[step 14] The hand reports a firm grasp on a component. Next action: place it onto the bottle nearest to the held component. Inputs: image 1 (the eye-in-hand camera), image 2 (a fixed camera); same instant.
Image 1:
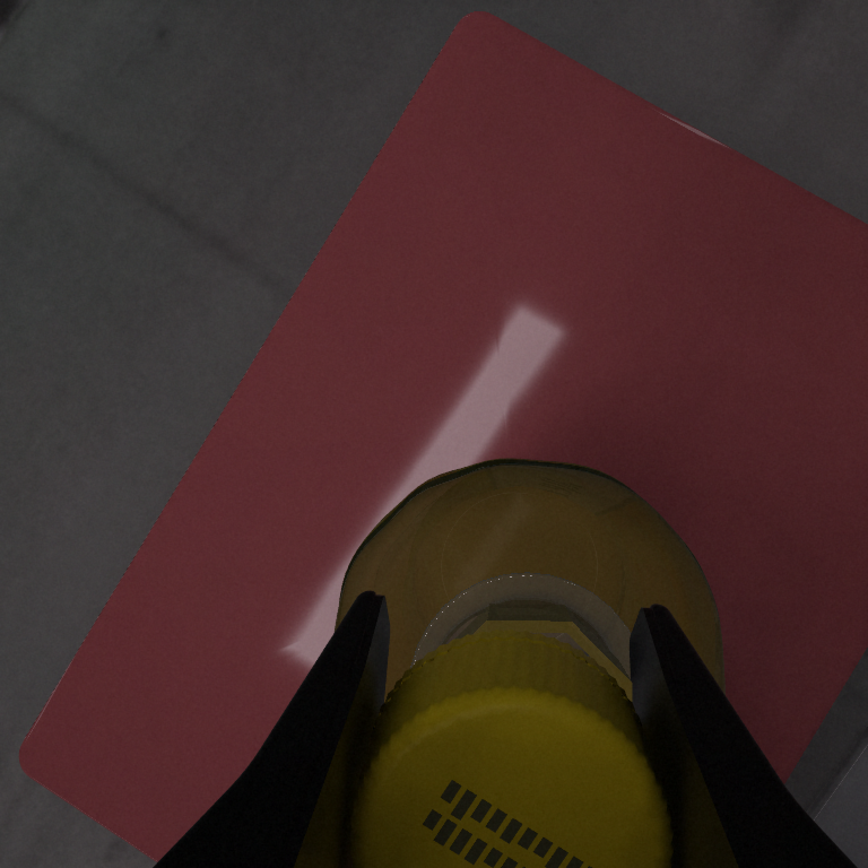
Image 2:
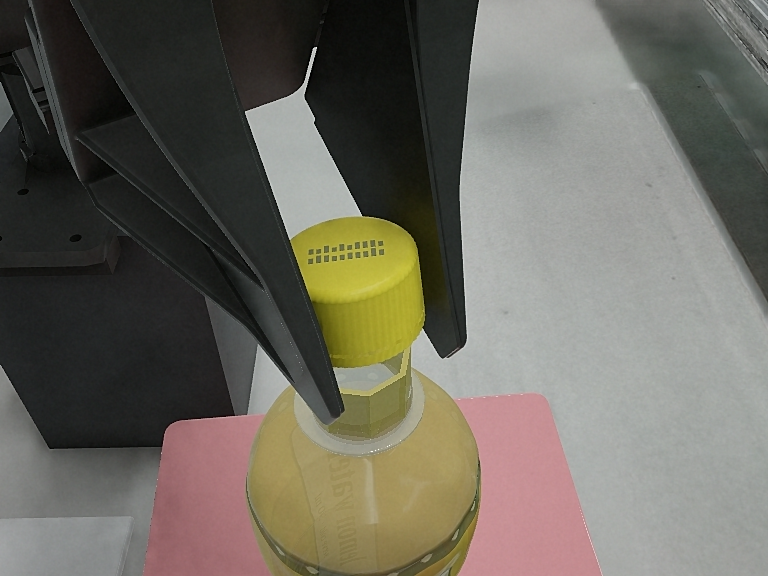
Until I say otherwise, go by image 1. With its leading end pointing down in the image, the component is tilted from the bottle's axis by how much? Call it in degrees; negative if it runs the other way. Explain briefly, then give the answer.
Leading end at (507, 764)
10 mm back along its center line: (508, 805)
If it were straight, that would be at (507, 791)
The difference has a component of 13.8 px down in the image
At about 9.73 px/mm, that's 13.8 / 9.73 = 1.4 mm
Its back end leans asin(1.4 / 10) = 8° that way, so its leading end points up in the image
Answer: -8

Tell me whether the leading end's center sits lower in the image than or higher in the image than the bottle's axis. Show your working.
Leading end at (507, 764), bottle at (529, 723)
Gap along the axis ≈ 6.5 mm
Pushed straight on, it lands at (507, 749)
Its miss has a component of 26.6 px down in the image
Scale that way ≈ 8.4 px/mm
Offset = 26.6 / 8.4 = 3.2 mm
Answer: lower

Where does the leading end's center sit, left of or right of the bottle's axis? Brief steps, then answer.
Leading end at (507, 764), bottle at (529, 723)
Gap along the axis ≈ 6.5 mm
Pushed straight on, it lands at (507, 749)
Its miss has a component of 21.7 px left
Scale that way ≈ 8.33 px/mm
Offset = 21.7 / 8.33 = 2.6 mm
Answer: left
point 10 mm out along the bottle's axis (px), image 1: (530, 744)
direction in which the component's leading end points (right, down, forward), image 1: [0.06, -0.10, 0.99]
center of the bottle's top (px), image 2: (356, 352)
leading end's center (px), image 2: (357, 320)
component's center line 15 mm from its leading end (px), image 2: (348, 269)
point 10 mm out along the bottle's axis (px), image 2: (354, 323)
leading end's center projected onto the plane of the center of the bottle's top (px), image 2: (358, 339)

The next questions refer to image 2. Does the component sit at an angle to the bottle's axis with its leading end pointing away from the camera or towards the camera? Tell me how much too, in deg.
towards, 6°

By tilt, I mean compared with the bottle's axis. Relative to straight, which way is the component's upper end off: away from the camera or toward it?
Its upper end is off away from the camera.

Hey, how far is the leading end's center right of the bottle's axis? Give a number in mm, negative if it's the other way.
0.5
